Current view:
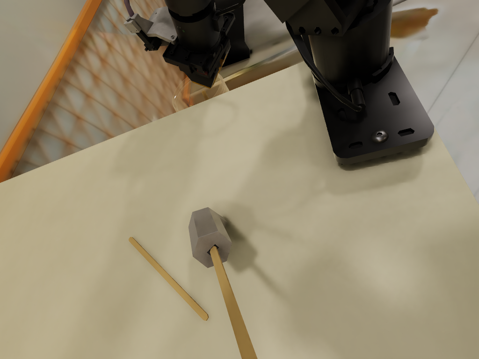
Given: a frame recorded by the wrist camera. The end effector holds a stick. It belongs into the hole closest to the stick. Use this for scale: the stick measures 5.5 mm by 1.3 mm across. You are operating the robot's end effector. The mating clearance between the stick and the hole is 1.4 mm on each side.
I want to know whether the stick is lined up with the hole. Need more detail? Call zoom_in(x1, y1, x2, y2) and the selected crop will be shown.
zoom_in(160, 210, 260, 310)
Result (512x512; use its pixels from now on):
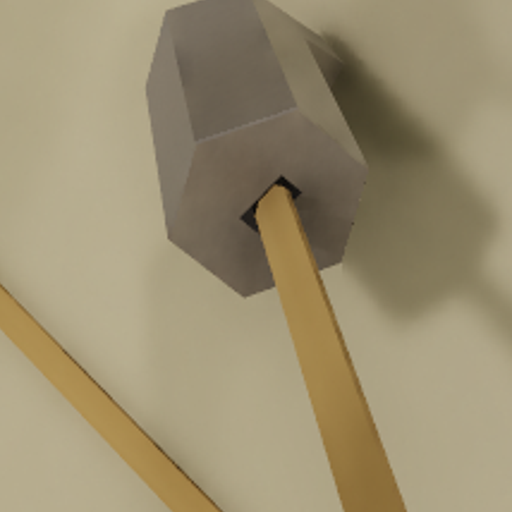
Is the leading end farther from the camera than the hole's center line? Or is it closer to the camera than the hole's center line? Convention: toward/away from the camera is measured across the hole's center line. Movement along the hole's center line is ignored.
closer
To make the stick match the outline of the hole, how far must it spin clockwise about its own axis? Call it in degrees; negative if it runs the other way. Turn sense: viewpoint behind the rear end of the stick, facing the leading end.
0
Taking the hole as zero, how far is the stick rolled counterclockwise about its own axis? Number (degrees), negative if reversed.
0
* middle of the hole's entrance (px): (270, 205)
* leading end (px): (269, 196)
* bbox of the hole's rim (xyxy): [239, 175, 302, 235]
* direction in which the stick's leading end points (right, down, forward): [-0.26, -0.20, 0.94]
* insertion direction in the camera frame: [-0.26, -0.21, 0.94]
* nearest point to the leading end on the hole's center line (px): (272, 210)
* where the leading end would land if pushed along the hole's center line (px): (268, 191)
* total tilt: 0°
